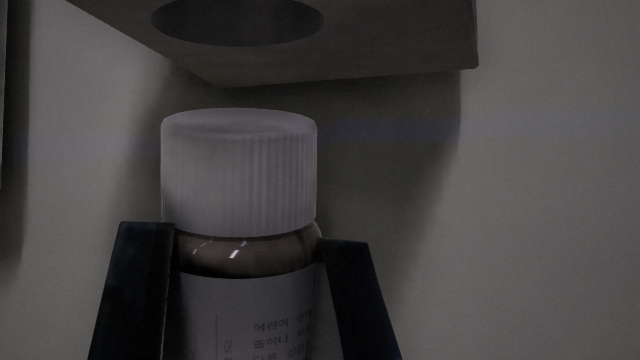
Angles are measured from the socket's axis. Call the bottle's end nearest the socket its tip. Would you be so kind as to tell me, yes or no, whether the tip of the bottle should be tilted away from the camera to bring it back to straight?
Yes
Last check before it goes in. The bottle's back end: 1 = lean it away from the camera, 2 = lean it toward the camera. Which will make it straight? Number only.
2
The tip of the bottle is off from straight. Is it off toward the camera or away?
toward
